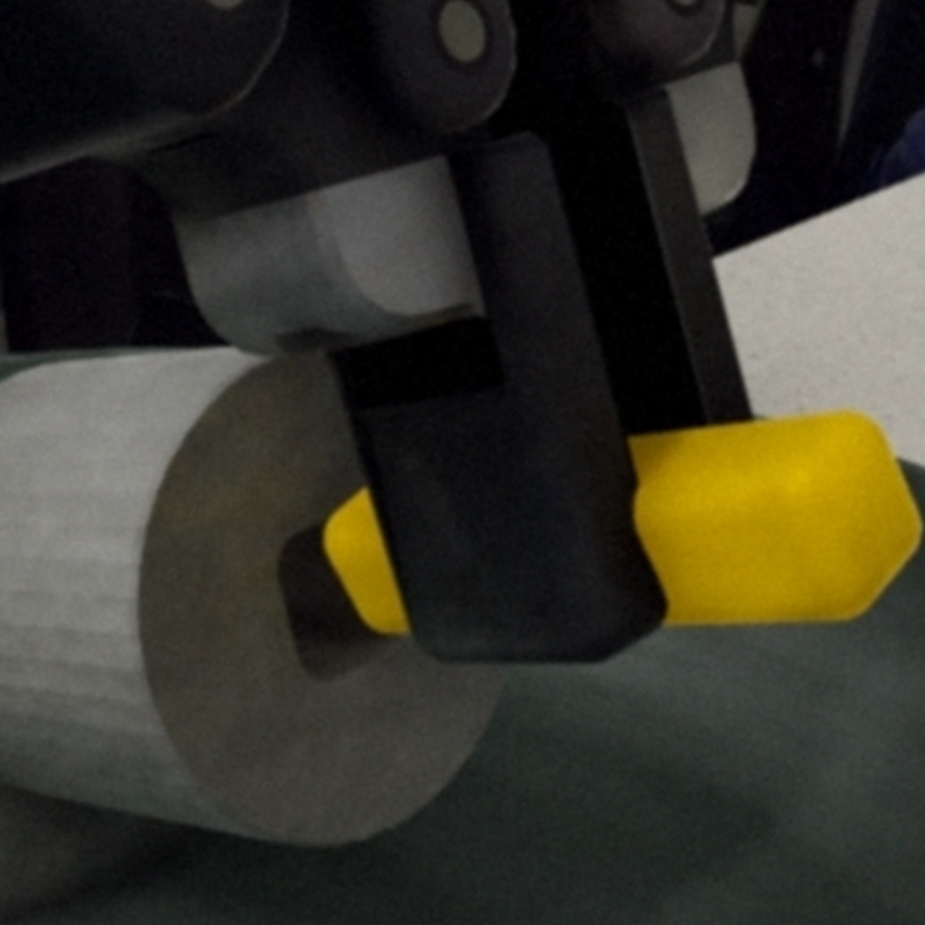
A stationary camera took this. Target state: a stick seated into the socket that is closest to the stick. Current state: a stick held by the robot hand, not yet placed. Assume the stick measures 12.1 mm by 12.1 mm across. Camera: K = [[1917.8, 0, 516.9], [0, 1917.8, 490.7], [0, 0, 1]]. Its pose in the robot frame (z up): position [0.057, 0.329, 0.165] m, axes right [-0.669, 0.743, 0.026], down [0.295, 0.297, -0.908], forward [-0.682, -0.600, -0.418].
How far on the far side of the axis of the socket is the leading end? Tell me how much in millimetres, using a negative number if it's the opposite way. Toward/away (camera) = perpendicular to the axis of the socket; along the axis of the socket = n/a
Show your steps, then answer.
Leading end at (375, 550), socket at (346, 592)
Gap along the axis ≈ 7.6 mm
Pushed straight in, it lands at (319, 548)
Its miss has a component of 29.2 px closer to the camera
Scale that way ≈ 8.48 px/mm
Offset = 29.2 / 8.48 = 3.4 mm
=> -3.4

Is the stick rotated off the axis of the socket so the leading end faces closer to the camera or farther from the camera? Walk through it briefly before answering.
If it were straight, the stick would be seen about 41° from end-on
It's seen about 40° from end-on
Its rear end leans 41 - 40 = 1° closer to the camera, so its leading end points farther from the camera
=> Farther

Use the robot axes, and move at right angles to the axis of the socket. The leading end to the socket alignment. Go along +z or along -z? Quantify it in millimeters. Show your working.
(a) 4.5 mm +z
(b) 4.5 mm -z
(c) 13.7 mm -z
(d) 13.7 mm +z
Move down in the image ≈ 3.8 mm, along [0.36, 0.29, -0.89]
Move farther from the camera ≈ 3.4 mm, along [-0.93, 0.11, -0.34]
z: 3.8 × -0.89 + 3.4 × -0.34 = -4.5 mm
=> b

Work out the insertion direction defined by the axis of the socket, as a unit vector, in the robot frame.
[0.00, -0.95, -0.31]

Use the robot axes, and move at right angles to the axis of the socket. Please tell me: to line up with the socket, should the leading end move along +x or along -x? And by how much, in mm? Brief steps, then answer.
Move down in the image ≈ 3.8 mm, along [0.36, 0.29, -0.89]
Move farther from the camera ≈ 3.4 mm, along [-0.93, 0.11, -0.34]
x: 3.8 × 0.36 + 3.4 × -0.93 = -1.8 mm
=> -x, 1.8 mm

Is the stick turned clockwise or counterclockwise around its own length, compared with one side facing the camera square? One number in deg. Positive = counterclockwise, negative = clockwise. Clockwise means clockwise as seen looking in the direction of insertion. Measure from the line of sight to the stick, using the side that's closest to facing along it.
30

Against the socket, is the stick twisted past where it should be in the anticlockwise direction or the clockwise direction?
anticlockwise

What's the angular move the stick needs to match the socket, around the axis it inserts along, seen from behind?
14 degrees clockwise

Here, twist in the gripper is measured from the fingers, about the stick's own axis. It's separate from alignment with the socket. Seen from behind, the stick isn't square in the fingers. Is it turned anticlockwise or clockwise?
anticlockwise

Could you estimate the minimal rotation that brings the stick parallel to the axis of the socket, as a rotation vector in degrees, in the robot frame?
[-4, 0, 0]

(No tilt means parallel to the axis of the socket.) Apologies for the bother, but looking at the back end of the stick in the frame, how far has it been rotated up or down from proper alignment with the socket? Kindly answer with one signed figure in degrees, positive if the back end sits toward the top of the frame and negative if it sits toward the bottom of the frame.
+4°

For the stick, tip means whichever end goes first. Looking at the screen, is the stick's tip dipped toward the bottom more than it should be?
Yes

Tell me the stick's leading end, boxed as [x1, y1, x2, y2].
[303, 462, 442, 641]

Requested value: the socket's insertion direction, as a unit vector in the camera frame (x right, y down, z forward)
[-0.71, 0.00, 0.70]

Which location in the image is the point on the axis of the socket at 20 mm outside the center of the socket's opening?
(501, 601)

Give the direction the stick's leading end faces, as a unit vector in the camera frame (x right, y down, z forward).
[-0.69, 0.07, 0.72]

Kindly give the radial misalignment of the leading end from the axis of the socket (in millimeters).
5.2 mm
